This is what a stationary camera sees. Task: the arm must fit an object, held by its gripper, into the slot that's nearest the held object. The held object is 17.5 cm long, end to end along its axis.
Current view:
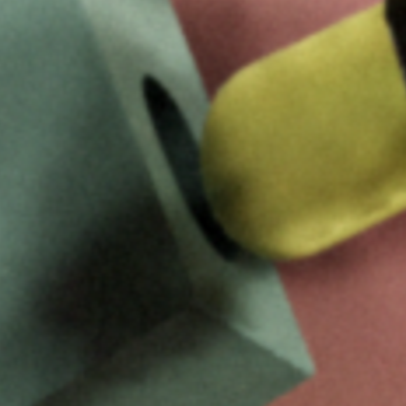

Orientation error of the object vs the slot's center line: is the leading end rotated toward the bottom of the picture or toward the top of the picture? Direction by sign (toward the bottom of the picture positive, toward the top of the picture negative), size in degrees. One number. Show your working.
Leading end at (207, 194)
10 mm back along its center line: (300, 150)
If it were straight, that would be at (294, 139)
The difference has a component of 12.2 px toward the bottom of the picture
At about 10.81 px/mm, that's 12.2 / 10.81 = 1.1 mm
Its rear end leans asin(1.1 / 10) = 6° that way, so its leading end points toward the top of the picture
Answer: -6

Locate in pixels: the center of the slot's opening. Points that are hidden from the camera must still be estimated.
(189, 167)

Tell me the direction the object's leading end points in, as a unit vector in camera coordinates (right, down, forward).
[-0.84, 0.40, 0.37]

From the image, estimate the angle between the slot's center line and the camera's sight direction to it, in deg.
72

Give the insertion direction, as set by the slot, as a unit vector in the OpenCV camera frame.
[-0.79, 0.50, 0.36]

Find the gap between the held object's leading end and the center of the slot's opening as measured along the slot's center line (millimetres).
0.7

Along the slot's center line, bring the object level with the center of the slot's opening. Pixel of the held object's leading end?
(201, 198)
